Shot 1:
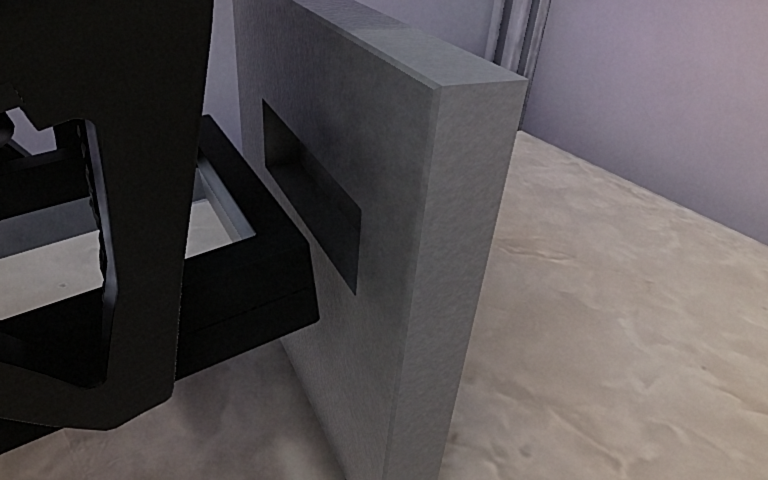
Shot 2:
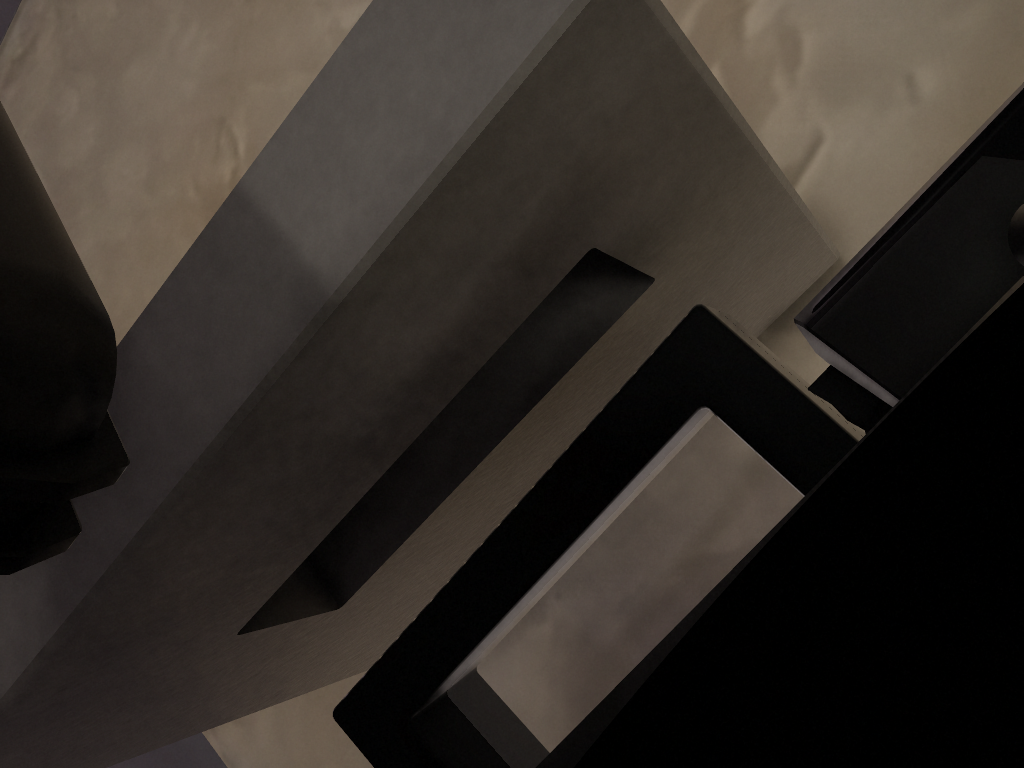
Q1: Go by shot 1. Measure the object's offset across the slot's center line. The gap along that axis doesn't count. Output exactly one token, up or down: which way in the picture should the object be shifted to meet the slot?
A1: up
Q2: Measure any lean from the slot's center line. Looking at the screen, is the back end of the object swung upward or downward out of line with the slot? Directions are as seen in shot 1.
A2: downward
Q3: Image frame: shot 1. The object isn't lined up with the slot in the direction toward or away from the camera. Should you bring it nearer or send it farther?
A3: Farther
